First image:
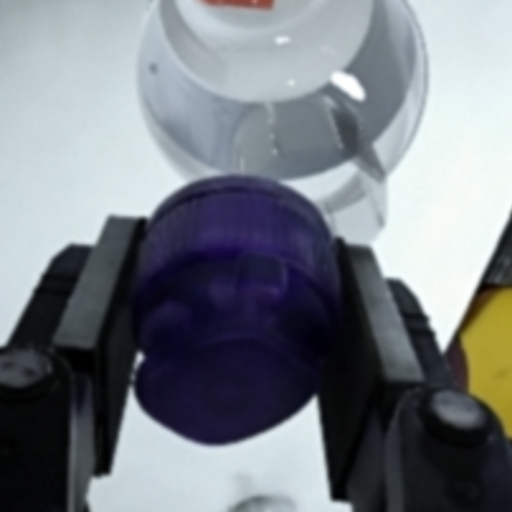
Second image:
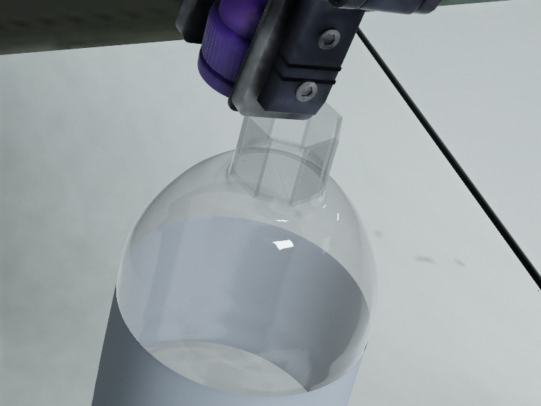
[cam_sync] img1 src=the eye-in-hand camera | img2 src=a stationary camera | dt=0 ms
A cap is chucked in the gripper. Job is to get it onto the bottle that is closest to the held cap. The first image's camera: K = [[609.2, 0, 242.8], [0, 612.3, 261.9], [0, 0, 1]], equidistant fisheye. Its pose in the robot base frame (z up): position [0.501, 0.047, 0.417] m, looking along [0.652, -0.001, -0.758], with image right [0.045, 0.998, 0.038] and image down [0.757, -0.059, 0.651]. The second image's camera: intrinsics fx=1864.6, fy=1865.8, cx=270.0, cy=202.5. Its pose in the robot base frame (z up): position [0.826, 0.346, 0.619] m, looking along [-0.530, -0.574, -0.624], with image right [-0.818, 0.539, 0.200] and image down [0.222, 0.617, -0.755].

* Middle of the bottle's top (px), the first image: [313, 213]
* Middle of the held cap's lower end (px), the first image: [237, 258]
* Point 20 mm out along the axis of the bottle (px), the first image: [331, 297]
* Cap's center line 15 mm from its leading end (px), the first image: [234, 324]
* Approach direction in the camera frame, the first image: [-0.04, -0.65, 0.76]
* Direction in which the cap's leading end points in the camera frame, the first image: [0.03, -0.64, 0.77]
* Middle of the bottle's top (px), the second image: [294, 116]
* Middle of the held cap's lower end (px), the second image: [258, 73]
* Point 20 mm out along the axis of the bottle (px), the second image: [310, 54]
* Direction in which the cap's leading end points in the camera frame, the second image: [-0.18, 0.80, 0.58]
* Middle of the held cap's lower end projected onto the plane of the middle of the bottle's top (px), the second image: [254, 90]
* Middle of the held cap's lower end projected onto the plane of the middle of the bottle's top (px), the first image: [236, 237]

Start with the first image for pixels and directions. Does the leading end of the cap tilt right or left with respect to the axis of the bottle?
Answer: Right

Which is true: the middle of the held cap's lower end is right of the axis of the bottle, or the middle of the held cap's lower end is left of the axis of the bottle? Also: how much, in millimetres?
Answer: Left, 13 mm

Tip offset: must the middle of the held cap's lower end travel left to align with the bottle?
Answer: No

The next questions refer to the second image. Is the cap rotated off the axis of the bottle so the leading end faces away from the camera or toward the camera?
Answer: Toward

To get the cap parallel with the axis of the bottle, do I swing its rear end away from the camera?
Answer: No

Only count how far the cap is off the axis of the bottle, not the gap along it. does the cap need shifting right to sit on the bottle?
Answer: yes

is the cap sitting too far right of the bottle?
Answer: no
